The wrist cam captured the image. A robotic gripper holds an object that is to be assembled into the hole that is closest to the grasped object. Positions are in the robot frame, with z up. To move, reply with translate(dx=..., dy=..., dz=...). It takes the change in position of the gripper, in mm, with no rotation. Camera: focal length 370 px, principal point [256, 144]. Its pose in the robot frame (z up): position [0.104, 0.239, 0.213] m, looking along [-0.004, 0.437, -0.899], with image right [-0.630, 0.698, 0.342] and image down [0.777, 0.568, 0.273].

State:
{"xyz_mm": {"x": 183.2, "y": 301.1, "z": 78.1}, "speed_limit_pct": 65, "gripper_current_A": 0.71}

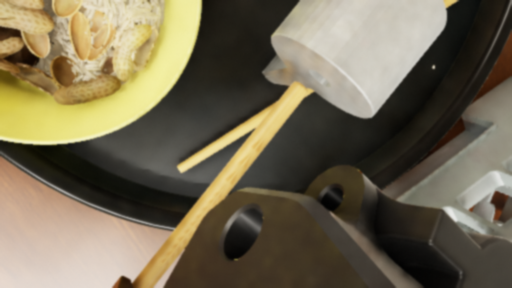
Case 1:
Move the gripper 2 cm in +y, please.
translate(dx=0.0, dy=20.0, dz=0.0)
